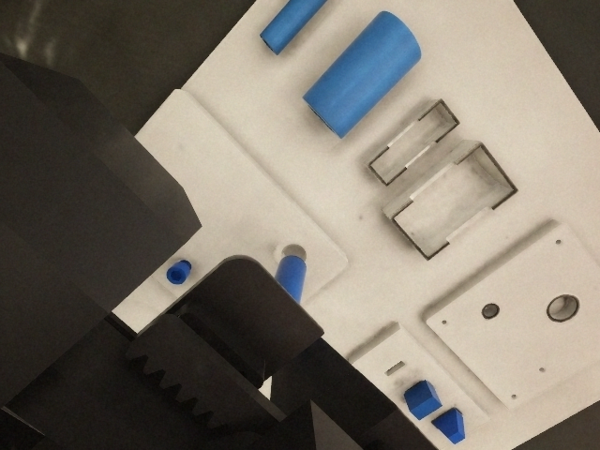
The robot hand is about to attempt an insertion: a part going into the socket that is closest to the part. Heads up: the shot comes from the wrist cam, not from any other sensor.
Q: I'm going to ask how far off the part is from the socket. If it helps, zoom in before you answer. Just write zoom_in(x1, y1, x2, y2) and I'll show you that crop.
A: zoom_in(240, 190, 350, 300)
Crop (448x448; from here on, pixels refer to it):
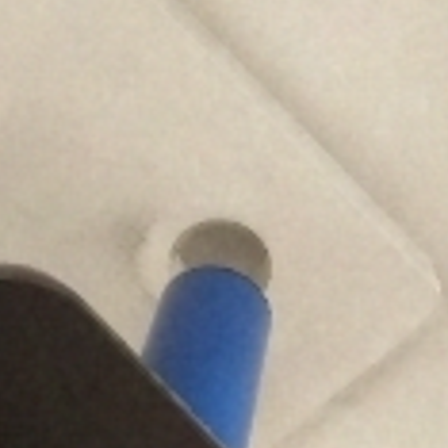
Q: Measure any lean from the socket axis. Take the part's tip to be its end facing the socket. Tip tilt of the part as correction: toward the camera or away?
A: As correction, the tip should be tilted 7° away from the camera.
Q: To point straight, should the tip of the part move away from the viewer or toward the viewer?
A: away
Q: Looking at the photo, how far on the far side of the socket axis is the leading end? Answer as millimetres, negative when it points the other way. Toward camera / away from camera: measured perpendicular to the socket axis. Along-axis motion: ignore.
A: -6.3
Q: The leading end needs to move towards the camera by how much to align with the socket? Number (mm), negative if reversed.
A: -6.3
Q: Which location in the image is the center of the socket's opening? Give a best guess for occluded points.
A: (218, 268)
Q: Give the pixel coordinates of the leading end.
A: (214, 314)
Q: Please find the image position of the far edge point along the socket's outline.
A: (213, 315)
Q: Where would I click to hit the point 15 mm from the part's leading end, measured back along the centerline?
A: (198, 376)
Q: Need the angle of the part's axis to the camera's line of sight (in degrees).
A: 32
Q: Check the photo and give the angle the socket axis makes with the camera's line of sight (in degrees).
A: 23
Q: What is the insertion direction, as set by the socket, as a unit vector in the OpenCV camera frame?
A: [0.03, -0.30, 0.95]
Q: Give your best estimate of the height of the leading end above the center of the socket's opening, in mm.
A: 30.7
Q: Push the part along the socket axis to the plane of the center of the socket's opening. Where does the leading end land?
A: (224, 232)
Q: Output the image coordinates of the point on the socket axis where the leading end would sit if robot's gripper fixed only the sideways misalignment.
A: (208, 355)
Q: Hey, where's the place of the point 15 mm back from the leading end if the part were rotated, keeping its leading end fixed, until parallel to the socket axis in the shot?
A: (209, 365)
